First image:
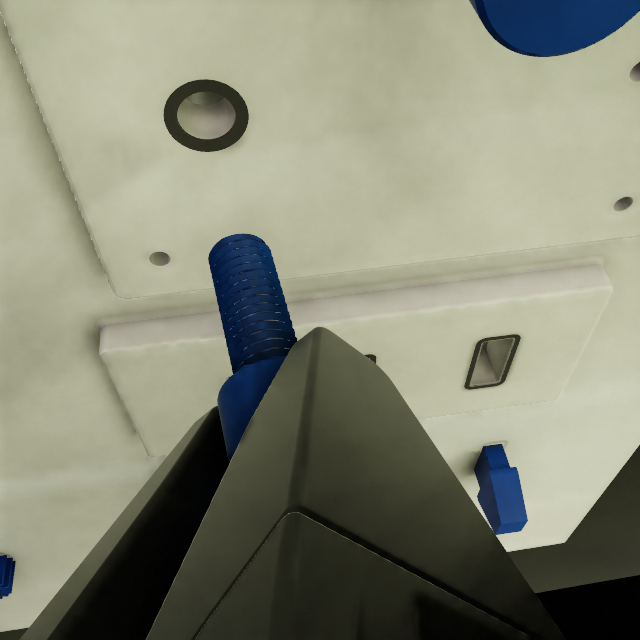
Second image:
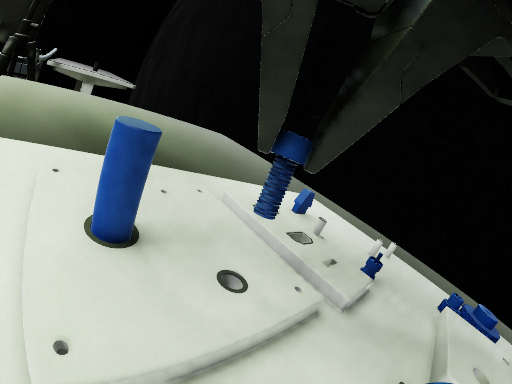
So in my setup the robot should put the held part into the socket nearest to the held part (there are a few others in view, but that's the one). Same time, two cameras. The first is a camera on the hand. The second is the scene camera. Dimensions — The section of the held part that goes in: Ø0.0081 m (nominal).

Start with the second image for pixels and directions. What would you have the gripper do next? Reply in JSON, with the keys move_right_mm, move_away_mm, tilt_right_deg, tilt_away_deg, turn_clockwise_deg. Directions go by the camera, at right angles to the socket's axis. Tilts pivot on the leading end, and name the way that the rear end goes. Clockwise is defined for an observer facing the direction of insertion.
{"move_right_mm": 1.2, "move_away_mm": -3.1, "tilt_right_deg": 4, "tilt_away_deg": -5, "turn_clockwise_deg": 0}
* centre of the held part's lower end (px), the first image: (239, 255)
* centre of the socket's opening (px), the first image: (206, 117)
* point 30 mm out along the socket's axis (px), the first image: (216, 259)
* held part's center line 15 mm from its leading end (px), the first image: (263, 349)
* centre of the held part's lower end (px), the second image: (263, 214)
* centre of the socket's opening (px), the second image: (232, 281)
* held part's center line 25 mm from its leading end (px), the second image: (292, 145)
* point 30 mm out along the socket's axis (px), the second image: (268, 213)
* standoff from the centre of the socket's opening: 28 mm
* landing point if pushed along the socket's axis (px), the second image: (231, 275)
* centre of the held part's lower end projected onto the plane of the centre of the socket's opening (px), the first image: (226, 125)
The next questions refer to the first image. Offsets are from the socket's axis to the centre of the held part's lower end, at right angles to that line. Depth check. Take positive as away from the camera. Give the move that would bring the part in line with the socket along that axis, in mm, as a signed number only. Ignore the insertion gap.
-2
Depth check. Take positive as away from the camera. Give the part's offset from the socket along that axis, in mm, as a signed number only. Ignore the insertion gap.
+2
